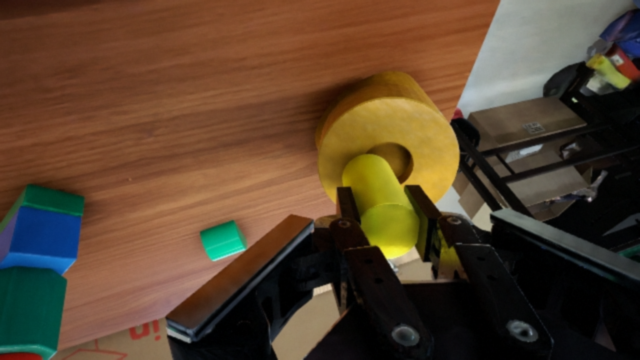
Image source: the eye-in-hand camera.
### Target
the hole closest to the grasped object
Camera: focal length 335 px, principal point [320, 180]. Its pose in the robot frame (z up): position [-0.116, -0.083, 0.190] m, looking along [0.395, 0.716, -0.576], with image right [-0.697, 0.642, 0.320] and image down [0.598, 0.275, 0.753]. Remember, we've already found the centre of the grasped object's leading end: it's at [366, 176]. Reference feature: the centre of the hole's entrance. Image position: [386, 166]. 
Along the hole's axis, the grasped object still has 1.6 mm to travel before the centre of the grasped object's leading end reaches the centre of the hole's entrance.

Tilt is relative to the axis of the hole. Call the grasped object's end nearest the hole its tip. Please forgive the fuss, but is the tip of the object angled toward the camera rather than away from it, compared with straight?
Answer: No

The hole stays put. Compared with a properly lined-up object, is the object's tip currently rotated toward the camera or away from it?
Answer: The tip is rotated 3° away from the camera.

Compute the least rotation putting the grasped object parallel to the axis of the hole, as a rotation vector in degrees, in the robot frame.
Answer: [1, 5, 3]

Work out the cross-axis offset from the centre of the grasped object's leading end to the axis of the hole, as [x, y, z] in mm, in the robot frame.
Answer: [-12.8, 3.0, 1.9]

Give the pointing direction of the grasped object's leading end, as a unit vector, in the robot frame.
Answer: [0.11, 0.52, -0.85]

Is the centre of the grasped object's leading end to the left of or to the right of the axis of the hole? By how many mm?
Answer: Left, 12.7 mm

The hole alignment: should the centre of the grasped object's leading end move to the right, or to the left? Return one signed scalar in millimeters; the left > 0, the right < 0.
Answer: -12.7

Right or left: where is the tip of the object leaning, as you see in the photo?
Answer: left

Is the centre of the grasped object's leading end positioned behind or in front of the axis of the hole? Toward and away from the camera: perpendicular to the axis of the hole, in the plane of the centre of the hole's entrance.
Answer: Behind

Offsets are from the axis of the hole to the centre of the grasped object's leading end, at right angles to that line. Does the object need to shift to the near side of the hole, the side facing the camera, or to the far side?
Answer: near

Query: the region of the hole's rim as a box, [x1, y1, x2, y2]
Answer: [360, 142, 413, 188]

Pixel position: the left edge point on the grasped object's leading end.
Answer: [342, 182]

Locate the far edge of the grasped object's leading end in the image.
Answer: [370, 198]

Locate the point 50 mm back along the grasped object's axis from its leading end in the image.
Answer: [382, 222]

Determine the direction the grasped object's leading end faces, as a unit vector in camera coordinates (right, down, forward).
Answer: [-0.02, -0.43, 0.90]

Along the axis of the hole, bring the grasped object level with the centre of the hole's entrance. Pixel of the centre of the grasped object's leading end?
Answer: [366, 175]
